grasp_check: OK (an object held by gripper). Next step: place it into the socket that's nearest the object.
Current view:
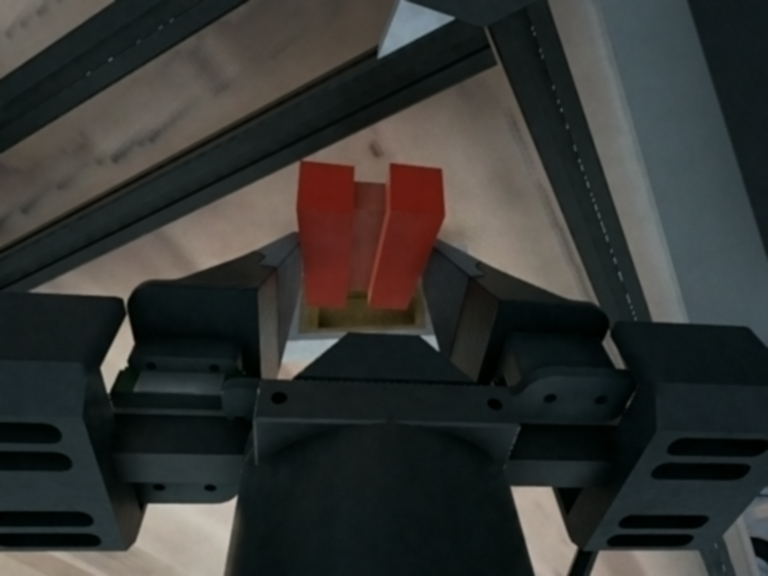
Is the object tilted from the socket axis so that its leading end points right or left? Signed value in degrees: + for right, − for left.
-10.9

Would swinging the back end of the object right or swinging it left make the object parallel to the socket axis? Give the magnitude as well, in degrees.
10.9° left

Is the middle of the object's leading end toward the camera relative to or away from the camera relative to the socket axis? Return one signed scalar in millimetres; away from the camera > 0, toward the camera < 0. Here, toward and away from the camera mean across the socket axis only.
-2.3

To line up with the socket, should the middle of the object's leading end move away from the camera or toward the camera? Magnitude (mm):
2.3 mm away

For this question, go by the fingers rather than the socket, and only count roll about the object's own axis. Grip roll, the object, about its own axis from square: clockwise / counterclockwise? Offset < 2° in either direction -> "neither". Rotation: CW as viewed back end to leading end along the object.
neither

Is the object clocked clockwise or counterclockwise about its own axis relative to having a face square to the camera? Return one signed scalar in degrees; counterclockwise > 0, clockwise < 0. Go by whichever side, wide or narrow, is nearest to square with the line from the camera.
6.8

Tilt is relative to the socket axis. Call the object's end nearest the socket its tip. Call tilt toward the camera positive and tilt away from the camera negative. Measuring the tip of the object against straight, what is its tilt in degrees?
-3.2°
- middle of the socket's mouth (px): (361, 302)
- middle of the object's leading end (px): (356, 288)
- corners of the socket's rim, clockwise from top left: (311, 281), (413, 277), (415, 324), (308, 328)
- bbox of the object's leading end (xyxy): [306, 267, 405, 310]
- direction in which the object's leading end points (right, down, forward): [-0.11, 0.46, 0.88]
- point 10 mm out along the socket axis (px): (358, 291)
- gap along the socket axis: 17.2 mm
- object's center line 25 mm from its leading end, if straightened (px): (348, 256)
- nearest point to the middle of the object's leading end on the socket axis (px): (356, 283)
